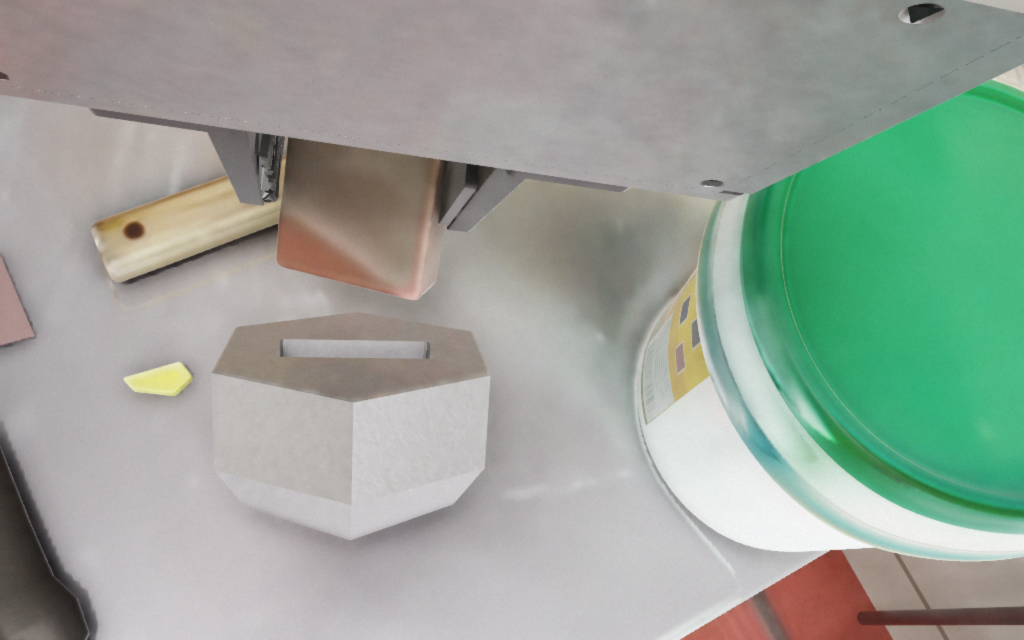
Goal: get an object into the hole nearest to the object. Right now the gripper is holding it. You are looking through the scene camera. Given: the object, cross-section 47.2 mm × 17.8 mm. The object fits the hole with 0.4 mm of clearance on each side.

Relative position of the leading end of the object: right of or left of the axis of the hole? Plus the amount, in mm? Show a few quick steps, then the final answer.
Leading end at (355, 276), hole at (355, 348)
Gap along the axis ≈ 23.3 mm
Pushed straight in, it lands at (354, 349)
Its miss has a component of 1.6 px left
Scale that way ≈ 3.22 px/mm
Offset = 1.6 / 3.22 = 0.5 mm
Answer: left, 0.5 mm
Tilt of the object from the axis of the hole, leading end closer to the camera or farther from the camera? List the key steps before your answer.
If it were straight, the object would be seen about 77° from end-on
It's seen about 69° from end-on
Its tail end leans 77 - 69 = 8° closer to the camera, so its leading end points farther from the camera
Answer: farther
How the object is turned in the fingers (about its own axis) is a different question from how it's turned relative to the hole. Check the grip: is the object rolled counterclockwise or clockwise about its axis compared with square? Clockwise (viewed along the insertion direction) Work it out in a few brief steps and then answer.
Across its leading end, its midline runs from (287, 258) to (425, 295)
Square in the fingers, that would run from (278, 268) to (429, 285)
So it's rolled about 23° clockwise
Answer: clockwise
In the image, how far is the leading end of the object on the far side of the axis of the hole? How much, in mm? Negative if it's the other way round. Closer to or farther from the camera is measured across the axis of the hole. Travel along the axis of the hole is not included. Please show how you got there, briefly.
Leading end at (355, 276), hole at (355, 348)
Gap along the axis ≈ 23.3 mm
Pushed straight in, it lands at (354, 349)
Its miss has a component of 0.4 px closer to the camera
Scale that way ≈ 0.94 px/mm
Offset = 0.4 / 0.94 = 0.4 mm
Answer: -0.4
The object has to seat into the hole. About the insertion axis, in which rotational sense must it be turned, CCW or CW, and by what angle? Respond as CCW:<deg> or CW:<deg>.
CCW:22
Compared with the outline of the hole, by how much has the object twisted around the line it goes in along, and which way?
Clockwise, 22°.
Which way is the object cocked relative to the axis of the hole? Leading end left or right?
left
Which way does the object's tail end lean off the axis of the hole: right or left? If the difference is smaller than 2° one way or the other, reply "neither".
right
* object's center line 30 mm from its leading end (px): (366, 182)
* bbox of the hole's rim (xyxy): [274, 339, 433, 358]
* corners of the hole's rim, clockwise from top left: (280, 339), (429, 341), (433, 358), (274, 356)
